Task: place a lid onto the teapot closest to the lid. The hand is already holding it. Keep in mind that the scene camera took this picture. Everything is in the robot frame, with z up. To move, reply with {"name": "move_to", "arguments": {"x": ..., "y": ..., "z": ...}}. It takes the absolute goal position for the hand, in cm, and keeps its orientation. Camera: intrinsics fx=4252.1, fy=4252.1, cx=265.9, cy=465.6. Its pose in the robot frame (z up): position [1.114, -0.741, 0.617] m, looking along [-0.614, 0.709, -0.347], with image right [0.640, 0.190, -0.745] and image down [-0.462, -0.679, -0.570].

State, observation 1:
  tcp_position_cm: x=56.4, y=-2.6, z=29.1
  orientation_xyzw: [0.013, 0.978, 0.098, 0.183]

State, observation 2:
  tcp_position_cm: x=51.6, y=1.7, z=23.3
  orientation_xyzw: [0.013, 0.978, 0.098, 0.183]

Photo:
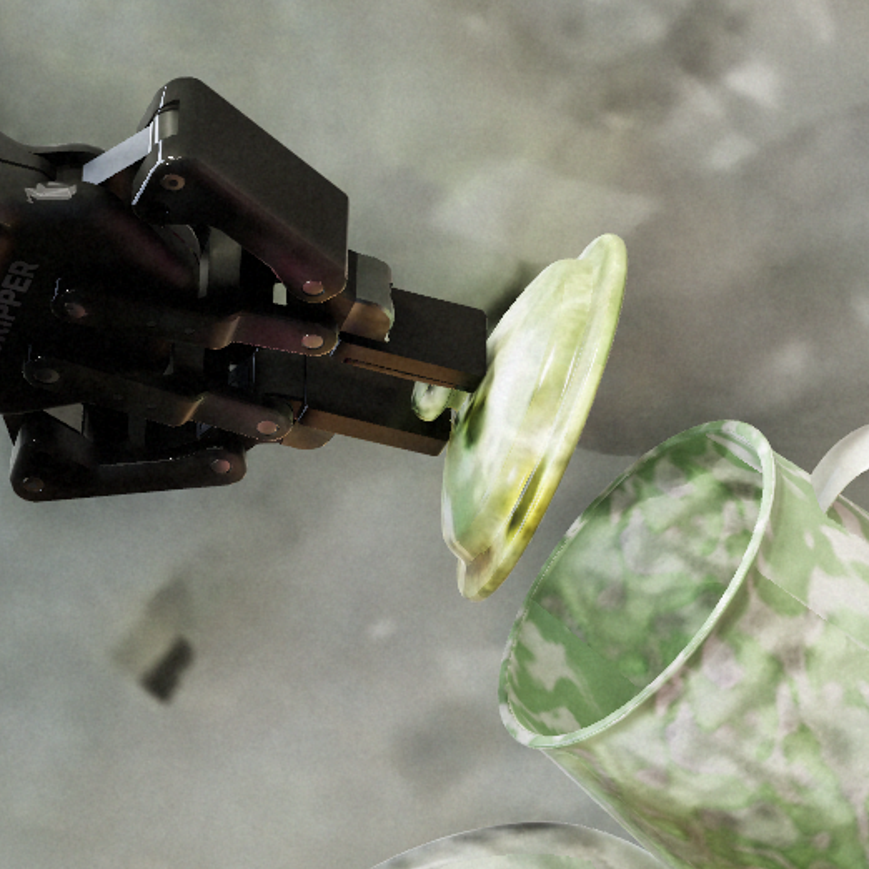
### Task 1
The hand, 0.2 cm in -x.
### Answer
{"name": "move_to", "arguments": {"x": 51.4, "y": 1.7, "z": 23.3}}

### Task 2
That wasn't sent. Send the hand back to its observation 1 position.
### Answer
{"name": "move_to", "arguments": {"x": 56.4, "y": -2.6, "z": 29.1}}

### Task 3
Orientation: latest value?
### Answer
[0.013, 0.978, 0.098, 0.183]

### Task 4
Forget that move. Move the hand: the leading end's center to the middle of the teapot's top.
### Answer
{"name": "move_to", "arguments": {"x": 51.4, "y": -0.9, "z": 19.8}}
